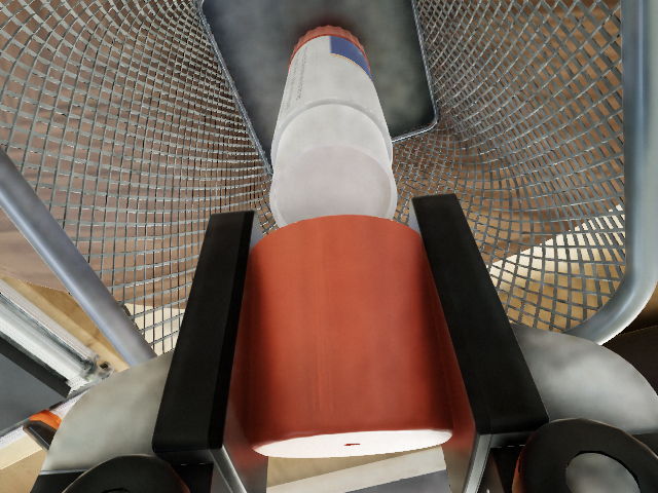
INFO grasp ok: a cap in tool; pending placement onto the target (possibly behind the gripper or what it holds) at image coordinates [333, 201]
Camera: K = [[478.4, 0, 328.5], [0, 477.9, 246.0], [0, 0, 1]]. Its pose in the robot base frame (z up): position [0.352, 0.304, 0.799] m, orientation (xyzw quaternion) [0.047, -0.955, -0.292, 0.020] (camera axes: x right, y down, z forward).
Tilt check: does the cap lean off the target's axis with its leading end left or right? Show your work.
Leading end at [338, 261]
20 mm back along its center line: [348, 397]
If it were straight, that would be at [342, 361]
The difference has a component of 4.3 px right
At about 8.12 px/mm, that's 4.3 / 8.12 = 0.5 mm
Its tail end leans asin(0.5 / 20) = 1° that way, so its leading end points left
Answer: left

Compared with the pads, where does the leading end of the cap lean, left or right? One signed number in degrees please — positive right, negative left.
0

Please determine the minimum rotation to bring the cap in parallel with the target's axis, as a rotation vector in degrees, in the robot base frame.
[27, 6, 0]

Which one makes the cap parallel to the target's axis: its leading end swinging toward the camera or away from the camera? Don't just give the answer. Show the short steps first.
If it were straight, the cap would be seen about 36° from end-on
It's seen about 63° from end-on
Its tail end leans 63 - 36 = 27° away from the camera, so its leading end points toward the camera
Answer: away

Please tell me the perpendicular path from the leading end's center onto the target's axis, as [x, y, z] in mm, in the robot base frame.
[0.4, -0.6, 0.0]
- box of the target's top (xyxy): [269, 141, 397, 253]
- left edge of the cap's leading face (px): [249, 266]
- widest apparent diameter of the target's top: 128 px
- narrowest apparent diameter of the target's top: 112 px
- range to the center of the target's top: 8.7 cm
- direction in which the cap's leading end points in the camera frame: [-0.06, -0.88, 0.48]
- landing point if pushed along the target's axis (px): [335, 204]
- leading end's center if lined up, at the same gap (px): [335, 257]
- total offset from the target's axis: 0.7 mm
